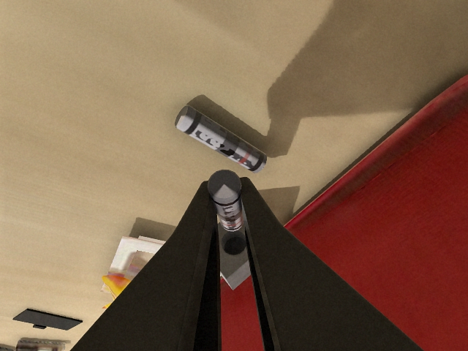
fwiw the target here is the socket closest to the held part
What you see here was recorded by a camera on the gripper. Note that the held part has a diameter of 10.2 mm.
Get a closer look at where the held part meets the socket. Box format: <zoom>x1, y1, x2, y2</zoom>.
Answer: <zoom>180, 150, 320, 290</zoom>
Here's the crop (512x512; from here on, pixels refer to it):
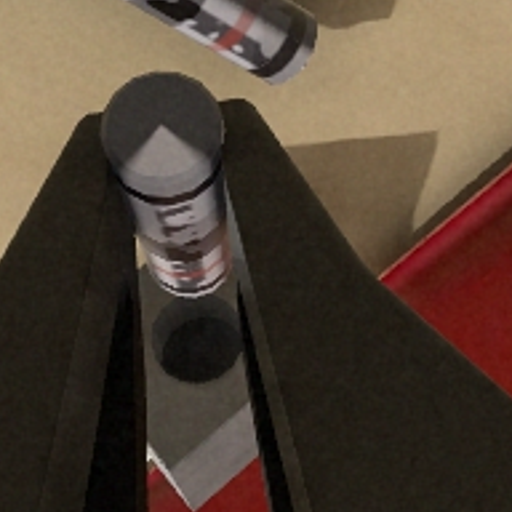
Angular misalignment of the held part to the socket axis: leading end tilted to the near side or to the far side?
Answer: Far side
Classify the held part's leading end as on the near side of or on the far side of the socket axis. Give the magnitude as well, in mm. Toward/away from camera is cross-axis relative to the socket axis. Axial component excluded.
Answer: 2.4 mm to the far side
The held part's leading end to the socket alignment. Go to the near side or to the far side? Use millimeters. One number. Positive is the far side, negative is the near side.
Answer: -2.4
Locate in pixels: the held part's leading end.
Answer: x=191, y=256
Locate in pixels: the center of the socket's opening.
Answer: x=197, y=336
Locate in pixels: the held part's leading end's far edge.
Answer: x=178, y=217
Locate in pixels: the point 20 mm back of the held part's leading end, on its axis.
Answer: x=180, y=208
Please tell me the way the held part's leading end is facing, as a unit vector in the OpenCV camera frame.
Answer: [0.05, 0.38, 0.92]
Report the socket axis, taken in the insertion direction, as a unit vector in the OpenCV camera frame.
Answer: [0.10, 0.48, 0.87]
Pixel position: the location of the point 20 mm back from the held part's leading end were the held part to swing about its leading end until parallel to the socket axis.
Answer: x=171, y=187
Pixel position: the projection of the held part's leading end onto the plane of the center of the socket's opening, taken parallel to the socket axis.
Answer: x=207, y=315
